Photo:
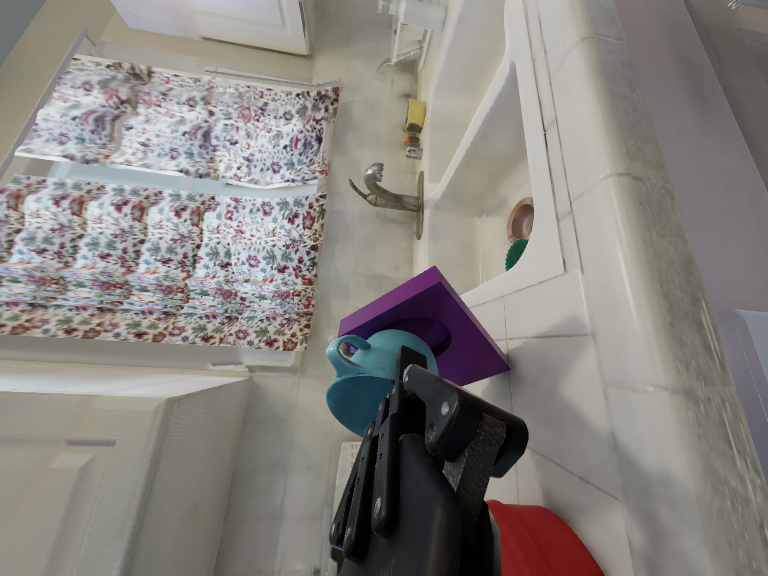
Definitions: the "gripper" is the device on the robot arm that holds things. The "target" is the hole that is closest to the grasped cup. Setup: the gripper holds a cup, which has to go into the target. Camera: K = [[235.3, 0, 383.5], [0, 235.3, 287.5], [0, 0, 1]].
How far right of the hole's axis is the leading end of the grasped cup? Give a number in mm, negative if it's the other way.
-14.3
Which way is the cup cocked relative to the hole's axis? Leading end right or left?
Right
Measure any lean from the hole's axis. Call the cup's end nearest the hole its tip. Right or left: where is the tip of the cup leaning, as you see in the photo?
right
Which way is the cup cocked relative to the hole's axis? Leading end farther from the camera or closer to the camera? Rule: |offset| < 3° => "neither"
Farther
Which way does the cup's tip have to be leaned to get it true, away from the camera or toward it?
Toward
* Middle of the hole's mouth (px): [412, 342]
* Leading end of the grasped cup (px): [399, 352]
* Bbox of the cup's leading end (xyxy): [368, 328, 432, 374]
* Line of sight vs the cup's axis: 49°
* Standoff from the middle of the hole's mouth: 11.5 mm
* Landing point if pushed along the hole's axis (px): [398, 343]
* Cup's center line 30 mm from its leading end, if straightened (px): [401, 381]
